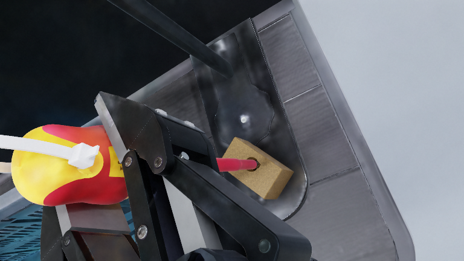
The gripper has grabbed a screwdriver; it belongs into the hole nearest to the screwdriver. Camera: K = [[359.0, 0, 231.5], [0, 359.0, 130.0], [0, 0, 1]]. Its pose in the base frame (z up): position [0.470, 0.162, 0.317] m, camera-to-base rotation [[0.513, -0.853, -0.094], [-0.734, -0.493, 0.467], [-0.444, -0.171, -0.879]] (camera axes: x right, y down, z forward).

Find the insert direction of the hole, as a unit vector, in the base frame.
[0.00, 0.00, -1.00]

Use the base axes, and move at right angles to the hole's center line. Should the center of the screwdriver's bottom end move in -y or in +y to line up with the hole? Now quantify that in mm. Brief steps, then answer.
Move down in the image ≈ 1.4 mm, along [-0.94, -0.35, 0.00]
Move away from the camera ≈ 8.1 mm, along [-0.35, 0.94, 0.00]
y: 1.4 × -0.35 + 8.1 × 0.94 = 7.1 mm
Final answer: 7.1 mm +y

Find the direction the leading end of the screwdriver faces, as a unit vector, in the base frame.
[0.08, 0.05, -1.00]

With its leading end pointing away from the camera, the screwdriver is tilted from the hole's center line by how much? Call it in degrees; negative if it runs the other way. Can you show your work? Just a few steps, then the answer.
Leading end at [260, 164]
50 mm back along its center line: [233, 165]
If it were straight, that would be at [233, 158]
The difference has a component of 1.3 px towards the camera
At about 1.25 px/mm, that's 1.3 / 1.25 = 1.0 mm
Its rear end leans asin(1.0 / 50) = 1° that way, so its leading end points away from the camera
Final answer: 1

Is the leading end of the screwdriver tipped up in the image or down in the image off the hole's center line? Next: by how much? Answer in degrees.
5 deg up

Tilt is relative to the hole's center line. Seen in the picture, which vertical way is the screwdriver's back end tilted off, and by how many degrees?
Down, 5°

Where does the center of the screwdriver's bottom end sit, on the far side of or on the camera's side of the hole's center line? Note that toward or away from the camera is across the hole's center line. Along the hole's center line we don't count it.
camera's side

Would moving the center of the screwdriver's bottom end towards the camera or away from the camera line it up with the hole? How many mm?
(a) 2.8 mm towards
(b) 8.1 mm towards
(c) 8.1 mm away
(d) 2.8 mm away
c

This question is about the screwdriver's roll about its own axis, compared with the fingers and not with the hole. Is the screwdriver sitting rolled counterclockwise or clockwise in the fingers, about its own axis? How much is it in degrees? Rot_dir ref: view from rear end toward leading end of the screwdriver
Hard to tell from this view: probably between 6 deg clockwise and 23 deg counterclockwise. I'd look again from closer, or from another side.
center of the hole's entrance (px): [251, 164]
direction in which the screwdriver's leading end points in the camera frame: [0.44, 0.08, 0.89]
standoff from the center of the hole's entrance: 0.5 mm
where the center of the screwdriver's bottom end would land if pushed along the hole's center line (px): [260, 164]
